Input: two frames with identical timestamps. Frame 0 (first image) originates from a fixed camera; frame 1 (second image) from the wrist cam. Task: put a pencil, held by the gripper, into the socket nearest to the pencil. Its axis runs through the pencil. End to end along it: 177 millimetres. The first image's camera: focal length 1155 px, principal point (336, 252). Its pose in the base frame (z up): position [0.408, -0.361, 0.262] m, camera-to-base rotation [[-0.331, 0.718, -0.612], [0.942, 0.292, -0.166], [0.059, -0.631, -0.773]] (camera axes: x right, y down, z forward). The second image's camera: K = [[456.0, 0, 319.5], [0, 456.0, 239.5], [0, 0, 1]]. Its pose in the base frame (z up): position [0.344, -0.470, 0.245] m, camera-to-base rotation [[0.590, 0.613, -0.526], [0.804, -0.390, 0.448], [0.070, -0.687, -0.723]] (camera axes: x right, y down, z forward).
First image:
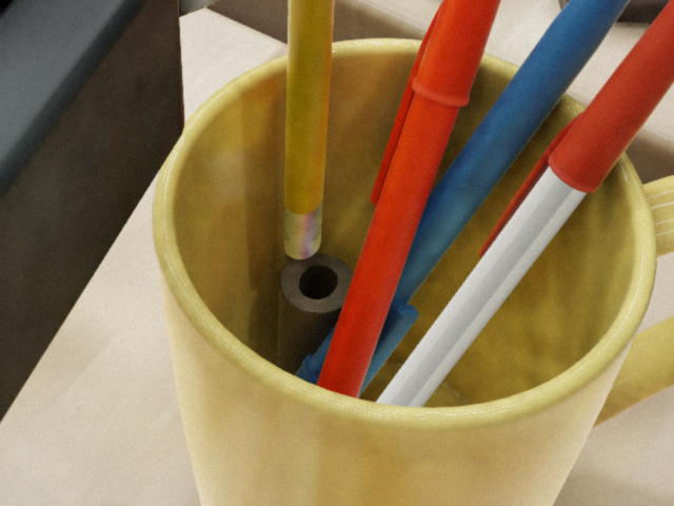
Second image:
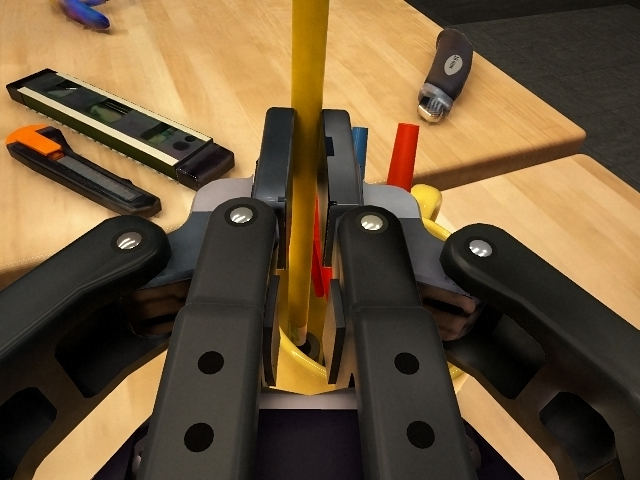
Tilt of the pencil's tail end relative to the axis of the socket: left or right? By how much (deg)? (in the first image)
Left, 0.8 degrees
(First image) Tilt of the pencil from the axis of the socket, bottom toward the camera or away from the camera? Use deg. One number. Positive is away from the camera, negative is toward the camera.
-0.2
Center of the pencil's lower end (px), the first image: (302, 246)
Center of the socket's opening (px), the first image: (318, 282)
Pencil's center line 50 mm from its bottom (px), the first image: (308, 63)
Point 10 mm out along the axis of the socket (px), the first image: (320, 253)
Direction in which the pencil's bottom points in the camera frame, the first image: [-0.05, 0.63, 0.77]
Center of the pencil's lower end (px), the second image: (296, 338)
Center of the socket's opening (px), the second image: (301, 346)
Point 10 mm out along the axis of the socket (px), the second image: (302, 334)
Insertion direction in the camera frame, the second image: [-0.07, 0.69, 0.72]
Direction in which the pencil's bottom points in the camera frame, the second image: [-0.06, 0.68, 0.73]
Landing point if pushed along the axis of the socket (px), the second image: (296, 352)
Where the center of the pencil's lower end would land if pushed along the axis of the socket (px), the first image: (300, 280)
